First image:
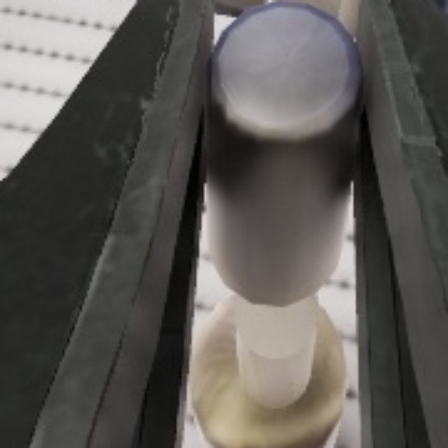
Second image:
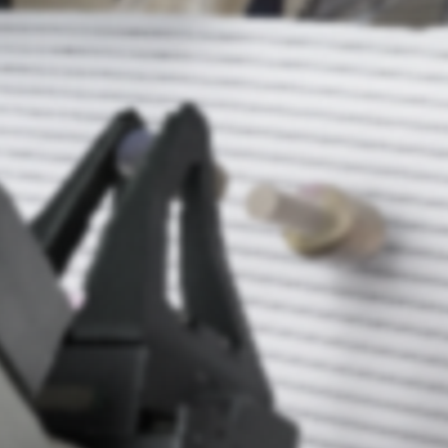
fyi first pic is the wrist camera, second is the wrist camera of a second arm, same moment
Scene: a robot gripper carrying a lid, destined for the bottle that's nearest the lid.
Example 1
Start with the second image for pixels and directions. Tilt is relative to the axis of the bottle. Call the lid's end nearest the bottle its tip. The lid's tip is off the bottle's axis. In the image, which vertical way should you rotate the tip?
Up
